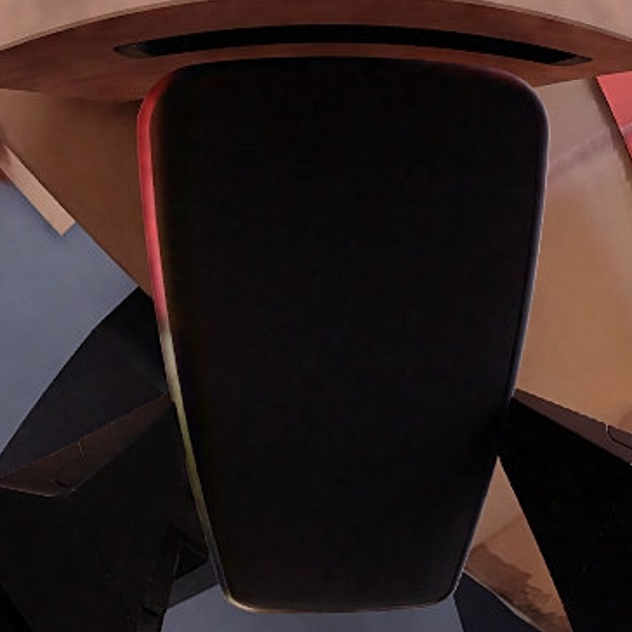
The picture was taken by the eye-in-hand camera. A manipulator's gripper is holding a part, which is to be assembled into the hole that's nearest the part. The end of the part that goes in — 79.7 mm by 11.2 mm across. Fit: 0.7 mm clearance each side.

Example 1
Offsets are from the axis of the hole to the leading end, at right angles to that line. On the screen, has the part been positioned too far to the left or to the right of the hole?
It has been positioned too far to the left.
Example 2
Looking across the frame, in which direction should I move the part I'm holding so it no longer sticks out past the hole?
To the right.
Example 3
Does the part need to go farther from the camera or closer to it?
Closer to the camera, by 3.6 mm.
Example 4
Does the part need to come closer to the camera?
Yes.
